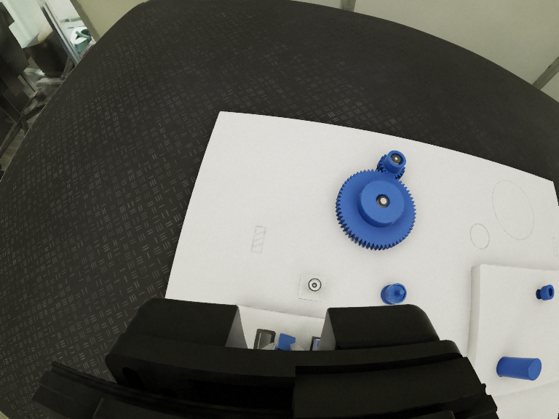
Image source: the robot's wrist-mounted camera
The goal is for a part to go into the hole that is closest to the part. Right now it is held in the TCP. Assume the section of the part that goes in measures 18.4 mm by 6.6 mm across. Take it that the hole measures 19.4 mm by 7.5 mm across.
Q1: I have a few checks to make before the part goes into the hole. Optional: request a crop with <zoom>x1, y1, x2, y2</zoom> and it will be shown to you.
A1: <zoom>230, 300, 330, 400</zoom>
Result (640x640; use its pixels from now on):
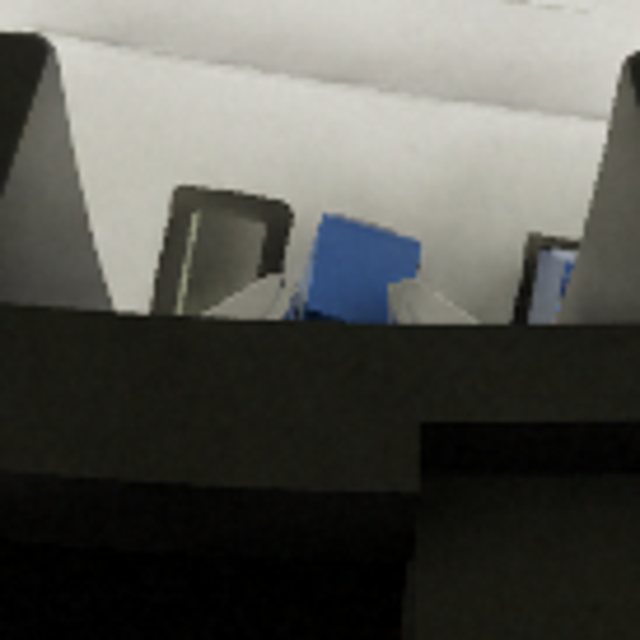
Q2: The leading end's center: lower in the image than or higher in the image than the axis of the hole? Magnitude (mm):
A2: higher, 1 mm
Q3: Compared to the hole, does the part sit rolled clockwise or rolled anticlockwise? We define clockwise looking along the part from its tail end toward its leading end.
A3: clockwise
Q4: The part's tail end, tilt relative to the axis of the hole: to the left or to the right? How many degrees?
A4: 0°
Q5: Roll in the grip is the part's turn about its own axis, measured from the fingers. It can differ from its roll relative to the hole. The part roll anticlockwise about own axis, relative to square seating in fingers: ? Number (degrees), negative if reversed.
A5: -16
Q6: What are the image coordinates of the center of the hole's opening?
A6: (213, 308)
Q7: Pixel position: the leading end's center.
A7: (337, 305)
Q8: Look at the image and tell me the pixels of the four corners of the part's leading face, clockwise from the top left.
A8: (333, 211), (397, 230), (341, 396), (277, 377)
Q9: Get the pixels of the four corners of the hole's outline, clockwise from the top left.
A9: (192, 209), (267, 222), (235, 406), (160, 392)
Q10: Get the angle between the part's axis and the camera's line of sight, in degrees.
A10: 13°
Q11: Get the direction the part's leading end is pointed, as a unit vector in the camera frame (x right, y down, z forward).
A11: [0.01, 0.25, 0.97]
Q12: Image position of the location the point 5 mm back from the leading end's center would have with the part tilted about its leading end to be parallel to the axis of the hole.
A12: (337, 310)
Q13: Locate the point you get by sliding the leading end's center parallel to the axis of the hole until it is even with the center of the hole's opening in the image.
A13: (337, 303)
